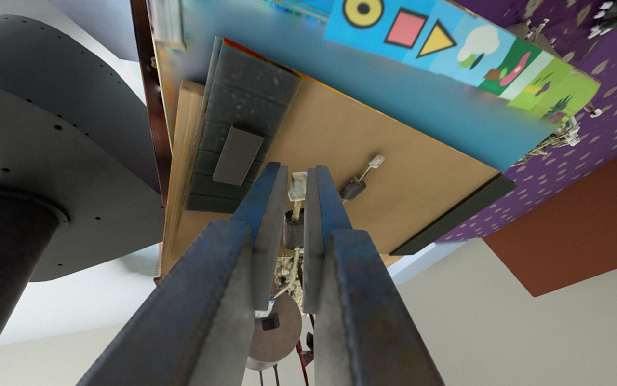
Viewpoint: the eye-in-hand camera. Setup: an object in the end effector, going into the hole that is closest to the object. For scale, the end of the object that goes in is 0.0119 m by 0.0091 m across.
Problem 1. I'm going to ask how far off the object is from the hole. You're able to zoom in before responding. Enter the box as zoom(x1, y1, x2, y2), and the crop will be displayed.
zoom(200, 270, 300, 370)
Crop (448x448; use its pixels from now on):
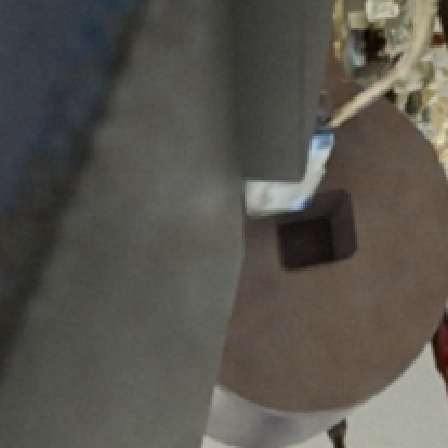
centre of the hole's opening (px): (316, 228)
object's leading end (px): (276, 188)
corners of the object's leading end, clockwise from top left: (241, 169), (303, 157), (311, 208), (246, 221)
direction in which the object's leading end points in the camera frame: [-0.27, 0.74, 0.61]
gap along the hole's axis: 1 mm
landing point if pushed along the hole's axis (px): (275, 189)
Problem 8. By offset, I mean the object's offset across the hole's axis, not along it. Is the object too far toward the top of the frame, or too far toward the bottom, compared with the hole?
Too far toward the top
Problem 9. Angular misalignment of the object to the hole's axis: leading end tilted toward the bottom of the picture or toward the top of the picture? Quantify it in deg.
5° down
